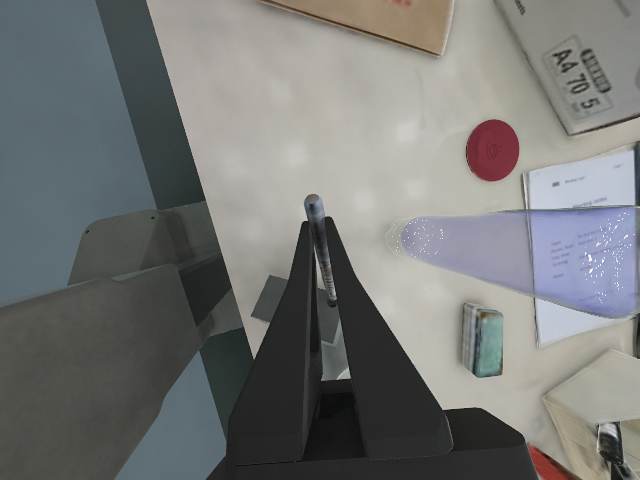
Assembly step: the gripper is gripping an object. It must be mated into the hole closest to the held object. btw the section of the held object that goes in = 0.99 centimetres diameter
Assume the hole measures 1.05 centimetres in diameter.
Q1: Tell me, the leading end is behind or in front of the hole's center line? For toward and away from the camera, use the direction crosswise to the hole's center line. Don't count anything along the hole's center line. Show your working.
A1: Leading end at (333, 296), hole at (332, 302)
Gap along the axis ≈ 11.4 mm
Pushed straight in, it lands at (333, 299)
Its miss has a component of 1.6 px away from the viewer
Scale that way ≈ 1.02 px/mm
Offset = 1.6 / 1.02 = 1.6 mm
Answer: behind
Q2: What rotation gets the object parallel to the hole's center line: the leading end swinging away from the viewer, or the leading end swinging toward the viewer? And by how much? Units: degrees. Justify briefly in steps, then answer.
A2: Leading end at (333, 296)
50 mm back along its center line: (328, 274)
If it were straight, that would be at (327, 277)
The difference has a component of 2.5 px away from the viewer
At about 1.27 px/mm, that's 2.5 / 1.27 = 2.0 mm
Its back end leans asin(2.0 / 50) = 2° that way, so its leading end points toward the viewer
Answer: 2 degrees away
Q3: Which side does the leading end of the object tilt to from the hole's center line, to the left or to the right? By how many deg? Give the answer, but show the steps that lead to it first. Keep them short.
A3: Leading end at (333, 296)
50 mm back along its center line: (328, 274)
If it were straight, that would be at (327, 277)
The difference has a component of 1.2 px to the right
At about 1.35 px/mm, that's 1.2 / 1.35 = 0.9 mm
Its back end leans asin(0.9 / 50) = 1° that way, so its leading end points to the left
Answer: 1 degree left
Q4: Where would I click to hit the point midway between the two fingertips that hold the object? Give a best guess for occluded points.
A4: (317, 223)
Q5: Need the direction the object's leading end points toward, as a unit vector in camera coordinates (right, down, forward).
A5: [0.12, 0.56, 0.82]
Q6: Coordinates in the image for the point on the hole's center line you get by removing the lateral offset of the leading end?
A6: (331, 298)
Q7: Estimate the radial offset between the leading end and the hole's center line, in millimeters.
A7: 2.7
